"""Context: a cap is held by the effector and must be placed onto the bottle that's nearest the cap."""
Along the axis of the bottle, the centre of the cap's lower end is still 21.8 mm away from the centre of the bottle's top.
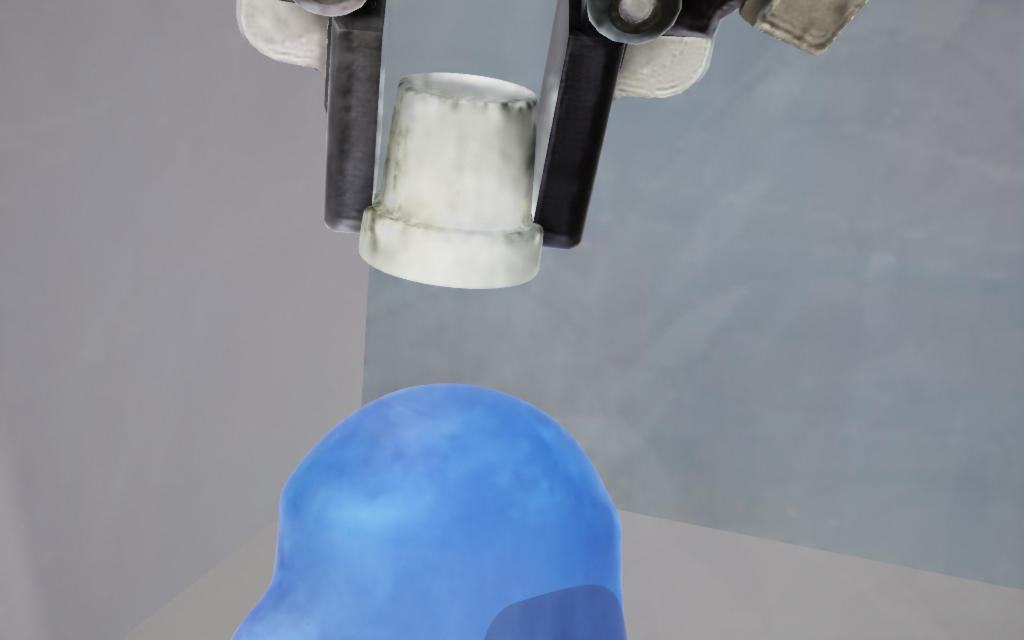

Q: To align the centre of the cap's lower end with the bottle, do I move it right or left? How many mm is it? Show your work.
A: Bottom at [448, 261], bottle at [446, 392]
Gap along the axis ≈ 21.8 mm
Pushed straight on, it lands at [439, 408]
Its miss has a component of 5.4 px left
Scale that way ≈ 6.89 px/mm
Offset = 5.4 / 6.89 = 0.8 mm
Final answer: 0.8 mm right
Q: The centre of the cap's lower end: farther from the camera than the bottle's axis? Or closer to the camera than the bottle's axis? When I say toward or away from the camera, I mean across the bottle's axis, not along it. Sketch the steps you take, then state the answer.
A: Bottom at [448, 261], bottle at [446, 392]
Gap along the axis ≈ 21.8 mm
Pushed straight on, it lands at [439, 408]
Its miss has a component of 15.7 px closer to the camera
Scale that way ≈ 2.21 px/mm
Offset = 15.7 / 2.21 = 7.1 mm
Final answer: closer
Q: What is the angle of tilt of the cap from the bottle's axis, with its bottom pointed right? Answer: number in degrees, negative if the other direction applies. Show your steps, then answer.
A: Bottom at [448, 261]
20 mm back along its center line: [464, 122]
If it were straight, that would be at [457, 120]
The difference has a component of 7.9 px right
At about 7.29 px/mm, that's 7.9 / 7.29 = 1.1 mm
Its top leans asin(1.1 / 20) = 3° that way, so its bottom points left
Final answer: -3
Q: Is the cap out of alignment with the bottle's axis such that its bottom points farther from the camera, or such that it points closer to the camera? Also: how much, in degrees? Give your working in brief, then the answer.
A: If it were straight, the cap would be seen about 75° from end-on
It's seen about 73° from end-on
Its top leans 75 - 73 = 2° closer to the camera, so its bottom points farther from the camera
Final answer: 2° farther
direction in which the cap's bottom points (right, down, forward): [-0.12, 0.94, 0.31]
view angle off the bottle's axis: 72°
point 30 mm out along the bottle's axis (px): [458, 193]
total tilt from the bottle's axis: 4°
